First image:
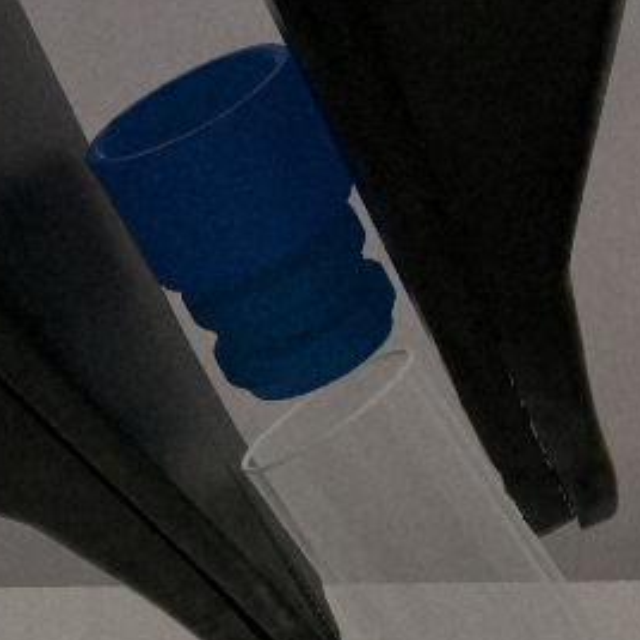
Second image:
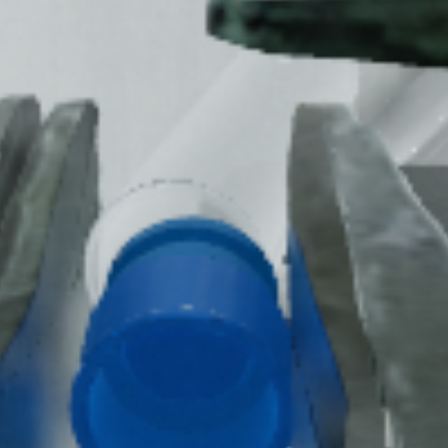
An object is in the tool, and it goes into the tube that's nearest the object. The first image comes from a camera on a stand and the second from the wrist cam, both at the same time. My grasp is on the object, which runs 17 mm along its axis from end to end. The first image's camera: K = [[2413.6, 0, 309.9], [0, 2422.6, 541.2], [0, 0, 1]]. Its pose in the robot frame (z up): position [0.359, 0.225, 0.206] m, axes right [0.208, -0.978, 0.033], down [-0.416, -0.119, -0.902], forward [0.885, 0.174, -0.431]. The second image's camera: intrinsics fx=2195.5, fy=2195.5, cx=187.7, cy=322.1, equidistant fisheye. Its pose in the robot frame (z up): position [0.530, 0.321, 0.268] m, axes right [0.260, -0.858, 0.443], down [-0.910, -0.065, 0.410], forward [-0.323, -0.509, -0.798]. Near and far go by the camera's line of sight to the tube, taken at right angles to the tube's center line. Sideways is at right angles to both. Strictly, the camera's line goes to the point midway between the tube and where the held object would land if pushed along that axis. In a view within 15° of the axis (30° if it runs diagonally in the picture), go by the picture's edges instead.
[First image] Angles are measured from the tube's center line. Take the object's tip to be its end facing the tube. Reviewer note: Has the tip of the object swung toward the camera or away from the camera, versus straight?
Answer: The tip has swung 11° away from the camera.
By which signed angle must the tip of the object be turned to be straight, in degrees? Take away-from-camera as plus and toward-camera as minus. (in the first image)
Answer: -11°
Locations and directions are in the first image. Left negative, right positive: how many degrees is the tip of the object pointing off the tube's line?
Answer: -6°
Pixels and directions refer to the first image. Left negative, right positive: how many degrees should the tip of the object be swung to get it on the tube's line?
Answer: 6°
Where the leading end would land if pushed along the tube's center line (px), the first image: (348, 393)
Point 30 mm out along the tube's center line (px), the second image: (78, 425)
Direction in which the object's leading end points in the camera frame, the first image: [0.44, 0.79, 0.42]
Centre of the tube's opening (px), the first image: (325, 407)
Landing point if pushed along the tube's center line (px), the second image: (199, 274)
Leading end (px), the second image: (192, 285)
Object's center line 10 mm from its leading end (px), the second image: (186, 359)
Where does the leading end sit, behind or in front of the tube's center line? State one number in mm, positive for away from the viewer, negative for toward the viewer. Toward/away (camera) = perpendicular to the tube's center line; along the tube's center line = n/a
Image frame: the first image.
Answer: -0.3
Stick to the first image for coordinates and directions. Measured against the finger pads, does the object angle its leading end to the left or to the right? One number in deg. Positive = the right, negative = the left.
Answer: 0
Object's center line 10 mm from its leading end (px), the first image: (242, 207)
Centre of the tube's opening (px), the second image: (175, 271)
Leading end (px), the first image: (321, 354)
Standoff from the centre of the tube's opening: 2.8 mm
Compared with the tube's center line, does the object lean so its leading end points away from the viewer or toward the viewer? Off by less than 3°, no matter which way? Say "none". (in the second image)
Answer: Toward
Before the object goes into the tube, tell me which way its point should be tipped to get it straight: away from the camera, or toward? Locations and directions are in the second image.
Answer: Away
